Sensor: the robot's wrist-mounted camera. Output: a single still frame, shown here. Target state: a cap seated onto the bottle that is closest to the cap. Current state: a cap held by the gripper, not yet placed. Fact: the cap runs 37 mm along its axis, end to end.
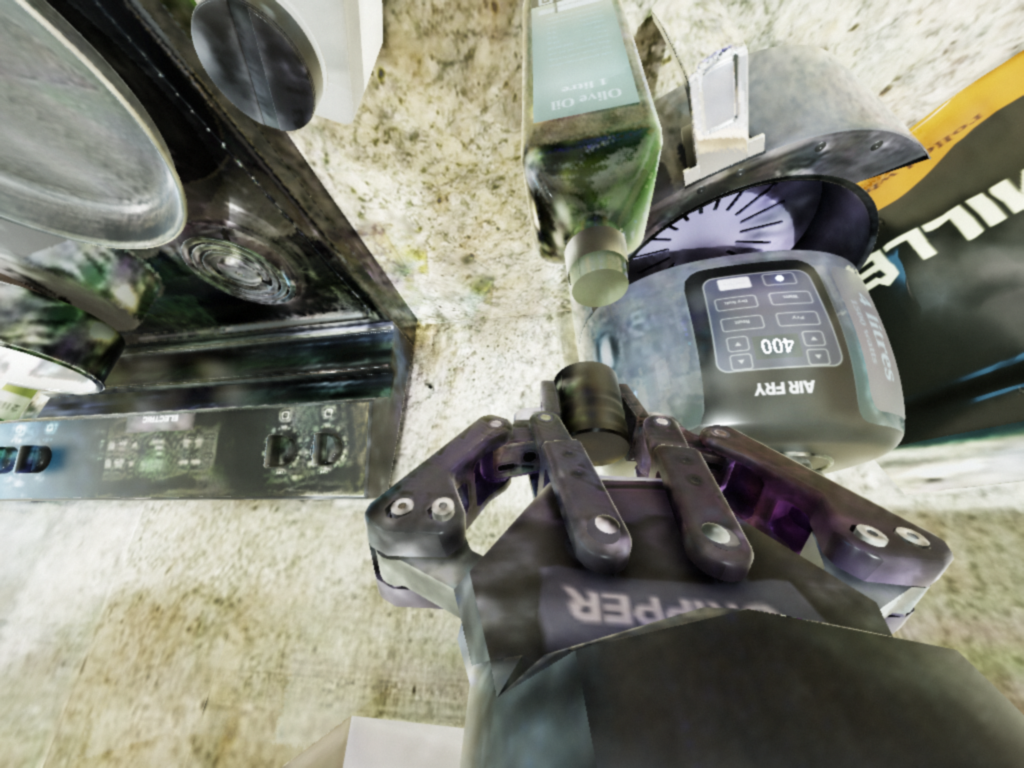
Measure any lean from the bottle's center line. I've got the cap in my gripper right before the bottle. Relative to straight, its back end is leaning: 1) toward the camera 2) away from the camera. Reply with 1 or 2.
1
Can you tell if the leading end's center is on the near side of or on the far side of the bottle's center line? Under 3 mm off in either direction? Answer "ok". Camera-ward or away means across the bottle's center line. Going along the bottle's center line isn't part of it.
far side
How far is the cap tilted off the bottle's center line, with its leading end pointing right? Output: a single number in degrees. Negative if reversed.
-2
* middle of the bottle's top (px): [599, 289]
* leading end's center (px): [584, 383]
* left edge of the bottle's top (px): [571, 294]
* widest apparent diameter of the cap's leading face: 64 px
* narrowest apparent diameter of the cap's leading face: 41 px
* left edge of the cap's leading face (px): [553, 387]
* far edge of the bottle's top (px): [600, 306]
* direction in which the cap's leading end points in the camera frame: [0.05, -0.75, 0.66]
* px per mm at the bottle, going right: 2.1
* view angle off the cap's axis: 49 deg
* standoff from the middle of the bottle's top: 44 mm
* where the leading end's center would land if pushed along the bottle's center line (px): [578, 312]
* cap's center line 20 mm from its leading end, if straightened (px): [588, 422]
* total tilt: 15 deg
